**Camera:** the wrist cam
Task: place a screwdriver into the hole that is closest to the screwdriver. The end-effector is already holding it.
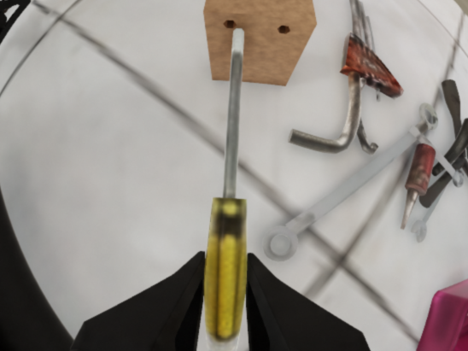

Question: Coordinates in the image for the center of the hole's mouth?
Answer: (229,24)
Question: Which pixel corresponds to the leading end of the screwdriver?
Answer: (238,31)
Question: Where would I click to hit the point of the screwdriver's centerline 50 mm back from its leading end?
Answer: (233,102)
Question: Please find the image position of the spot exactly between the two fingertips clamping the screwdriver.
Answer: (225,261)
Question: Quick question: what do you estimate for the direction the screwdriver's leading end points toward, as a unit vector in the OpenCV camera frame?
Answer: [0.06, -1.00, 0.03]
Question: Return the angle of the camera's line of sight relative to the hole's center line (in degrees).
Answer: 45 degrees
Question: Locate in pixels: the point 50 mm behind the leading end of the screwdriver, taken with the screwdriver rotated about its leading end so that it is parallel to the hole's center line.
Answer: (233,103)
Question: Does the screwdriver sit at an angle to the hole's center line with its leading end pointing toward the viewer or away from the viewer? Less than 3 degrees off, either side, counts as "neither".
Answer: neither
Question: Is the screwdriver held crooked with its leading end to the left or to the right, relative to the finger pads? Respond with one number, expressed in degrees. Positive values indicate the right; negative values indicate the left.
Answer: 1
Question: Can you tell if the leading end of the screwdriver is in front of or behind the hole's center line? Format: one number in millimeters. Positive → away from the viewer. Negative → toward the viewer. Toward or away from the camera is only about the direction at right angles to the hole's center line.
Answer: 3.6
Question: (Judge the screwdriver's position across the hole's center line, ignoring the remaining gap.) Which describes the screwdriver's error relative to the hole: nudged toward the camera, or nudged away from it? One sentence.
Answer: It's nudged away from the camera.
